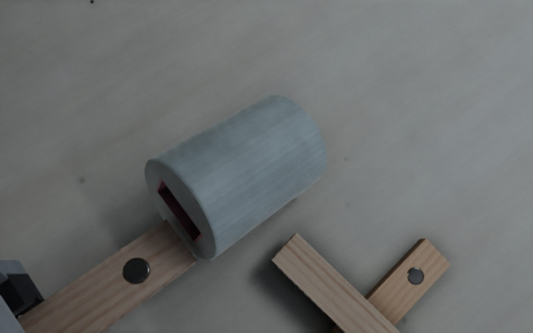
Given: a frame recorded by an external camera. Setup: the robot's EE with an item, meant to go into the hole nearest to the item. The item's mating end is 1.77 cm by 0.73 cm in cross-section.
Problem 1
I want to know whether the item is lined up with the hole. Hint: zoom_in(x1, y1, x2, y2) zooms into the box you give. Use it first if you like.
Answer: zoom_in(0, 53, 280, 333)
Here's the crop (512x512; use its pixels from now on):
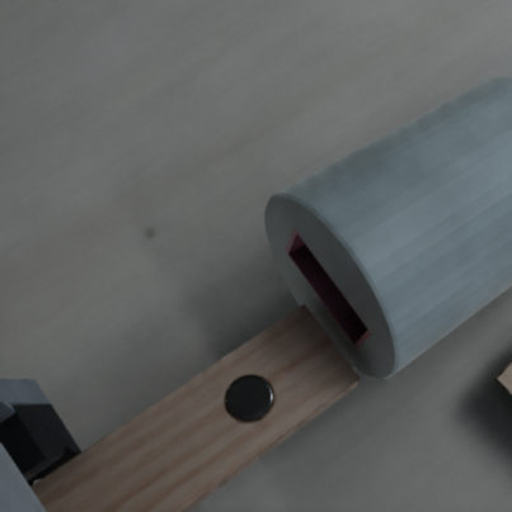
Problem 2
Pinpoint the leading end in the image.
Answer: (331, 344)
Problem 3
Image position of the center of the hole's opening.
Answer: (326, 290)
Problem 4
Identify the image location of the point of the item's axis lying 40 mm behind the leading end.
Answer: (131, 487)
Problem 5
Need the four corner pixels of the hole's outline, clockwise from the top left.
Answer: (297, 232), (368, 329), (354, 344), (288, 253)
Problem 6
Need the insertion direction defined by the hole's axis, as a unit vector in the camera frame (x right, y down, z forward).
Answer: [0.71, -0.47, 0.53]
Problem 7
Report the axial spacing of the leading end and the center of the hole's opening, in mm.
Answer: 2 mm
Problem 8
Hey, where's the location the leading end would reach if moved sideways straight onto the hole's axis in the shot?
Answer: (317, 296)
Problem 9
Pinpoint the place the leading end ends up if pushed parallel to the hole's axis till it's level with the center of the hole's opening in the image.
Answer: (340, 338)
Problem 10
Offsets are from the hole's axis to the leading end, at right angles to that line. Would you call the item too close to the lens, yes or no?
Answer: No
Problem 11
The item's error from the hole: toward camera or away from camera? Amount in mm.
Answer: Away from camera, 9 mm.
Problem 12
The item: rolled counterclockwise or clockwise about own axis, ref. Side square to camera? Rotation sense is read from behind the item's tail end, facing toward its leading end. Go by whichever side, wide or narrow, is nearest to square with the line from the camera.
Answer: counterclockwise
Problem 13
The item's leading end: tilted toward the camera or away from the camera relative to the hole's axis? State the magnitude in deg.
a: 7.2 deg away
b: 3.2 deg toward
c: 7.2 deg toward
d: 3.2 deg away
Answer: c
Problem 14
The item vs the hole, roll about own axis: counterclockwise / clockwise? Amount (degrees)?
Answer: counterclockwise, 4.7 deg
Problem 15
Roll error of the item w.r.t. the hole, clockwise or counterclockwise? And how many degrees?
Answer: counterclockwise, 4.7 deg
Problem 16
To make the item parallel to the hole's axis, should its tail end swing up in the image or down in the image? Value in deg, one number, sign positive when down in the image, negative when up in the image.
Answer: -1.1
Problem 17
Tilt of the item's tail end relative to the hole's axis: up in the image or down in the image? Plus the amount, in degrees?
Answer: down, 1.1 deg
